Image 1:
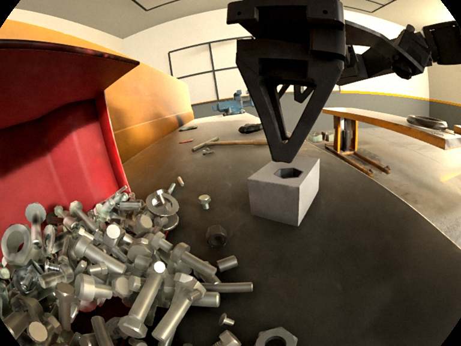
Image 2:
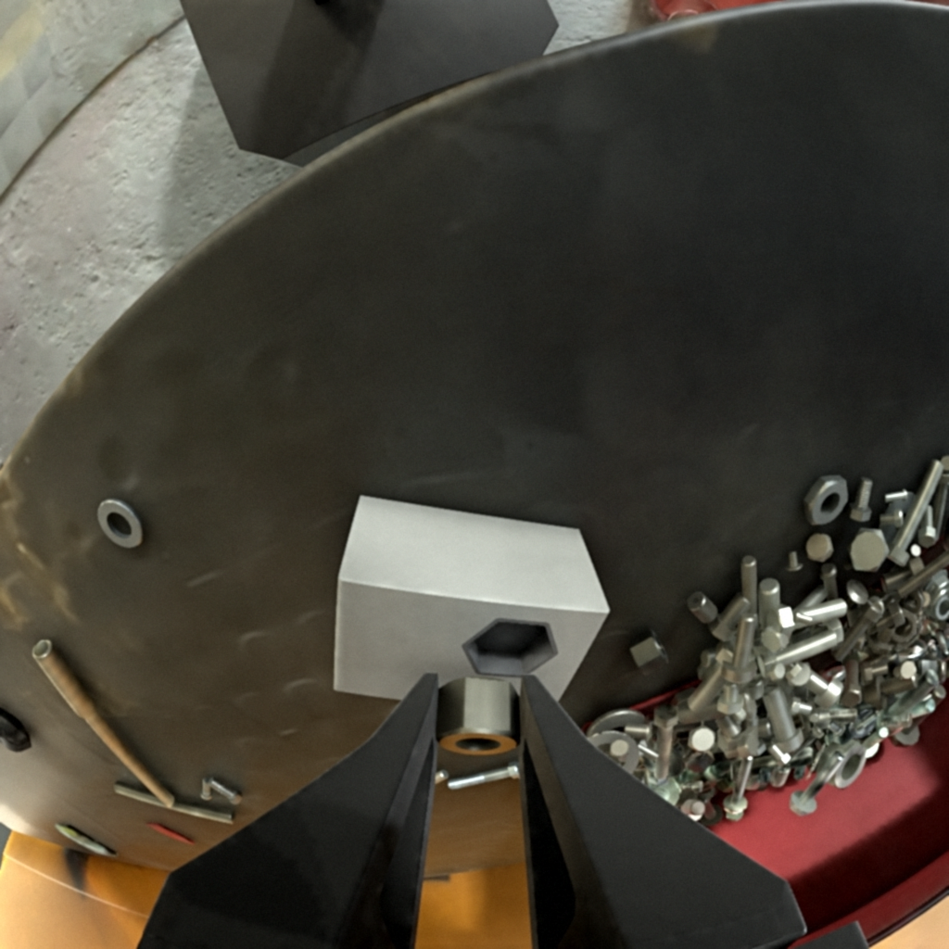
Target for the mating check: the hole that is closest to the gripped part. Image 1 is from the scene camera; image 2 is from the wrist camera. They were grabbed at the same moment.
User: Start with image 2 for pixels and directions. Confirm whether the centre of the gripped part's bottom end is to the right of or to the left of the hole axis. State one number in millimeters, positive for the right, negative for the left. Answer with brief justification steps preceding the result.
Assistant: Leading end at [479, 691], hole at [511, 650]
Gap along the axis ≈ 8.3 mm
Pushed straight in, it lands at [477, 663]
Its miss has a component of 35.2 px to the left
Scale that way ≈ 4.19 px/mm
Offset = 35.2 / 4.19 = 8.4 mm
So: -8.4
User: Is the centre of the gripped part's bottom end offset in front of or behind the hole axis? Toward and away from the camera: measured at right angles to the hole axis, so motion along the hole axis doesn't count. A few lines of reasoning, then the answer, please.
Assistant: Image 2: leading end at [479, 691], hole at [511, 650]
Image 1: leading end at [284, 159], hole at [288, 172]
Let g be the gap along the axis, d the offset away from image 2's camera, and s the offset to the right in image 2
s ≈ -8.4 mm
In image 2 it looks 8.6 mm out along the axis: 0.77 g + 0.63 d + 0.03 s = 8.6
In image 1 it looks -3.2 mm across the axis (right is positive): -1.0 d - 0.07 s = -3.2
Solving: g = 8.4 mm, d = 3.8 mm
So: behind
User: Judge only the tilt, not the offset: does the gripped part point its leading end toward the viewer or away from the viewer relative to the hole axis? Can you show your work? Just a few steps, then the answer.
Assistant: If it were straight, the gripped part would be seen about 55° from end-on
It's seen about 66° from end-on
Its back end leans 66 - 55 = 11° away from the viewer, so its leading end points toward the viewer
So: toward
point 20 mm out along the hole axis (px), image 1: [287, 147]
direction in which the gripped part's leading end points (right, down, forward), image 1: [0.29, 0.94, 0.20]
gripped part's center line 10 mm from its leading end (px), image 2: [478, 731]
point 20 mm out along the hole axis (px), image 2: [521, 720]
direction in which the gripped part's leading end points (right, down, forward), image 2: [0.02, -0.65, 0.76]
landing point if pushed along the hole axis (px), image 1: [284, 168]
